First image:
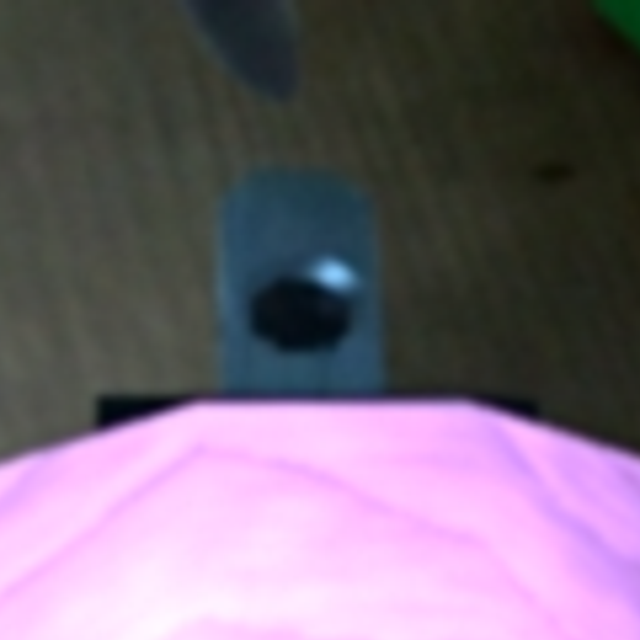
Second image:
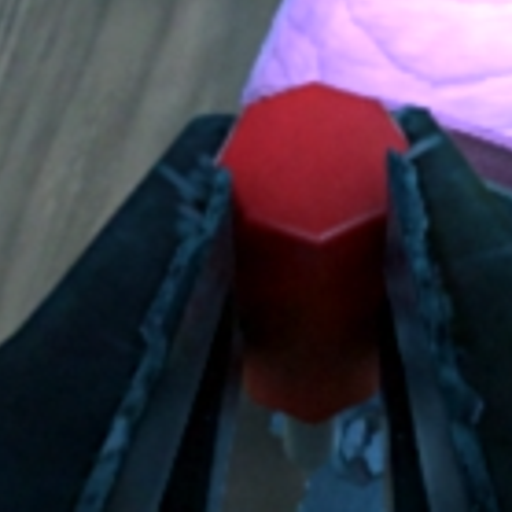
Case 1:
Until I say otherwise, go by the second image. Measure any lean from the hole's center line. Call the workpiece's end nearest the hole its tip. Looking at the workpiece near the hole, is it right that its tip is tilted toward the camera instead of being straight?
No
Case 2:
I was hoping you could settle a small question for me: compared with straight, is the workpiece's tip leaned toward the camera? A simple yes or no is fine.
No
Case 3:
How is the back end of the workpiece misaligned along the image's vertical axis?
Tilted up
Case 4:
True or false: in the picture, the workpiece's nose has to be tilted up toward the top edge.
True
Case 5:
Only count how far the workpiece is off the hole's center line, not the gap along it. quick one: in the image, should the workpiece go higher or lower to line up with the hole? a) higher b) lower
a
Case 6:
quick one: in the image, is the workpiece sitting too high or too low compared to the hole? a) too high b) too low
b
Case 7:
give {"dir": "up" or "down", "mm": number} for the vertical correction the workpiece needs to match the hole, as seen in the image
{"dir": "up", "mm": 4.1}
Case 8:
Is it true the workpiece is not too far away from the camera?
Yes
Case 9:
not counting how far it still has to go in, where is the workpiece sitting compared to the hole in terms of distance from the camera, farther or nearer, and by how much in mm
nearer, 1.2 mm
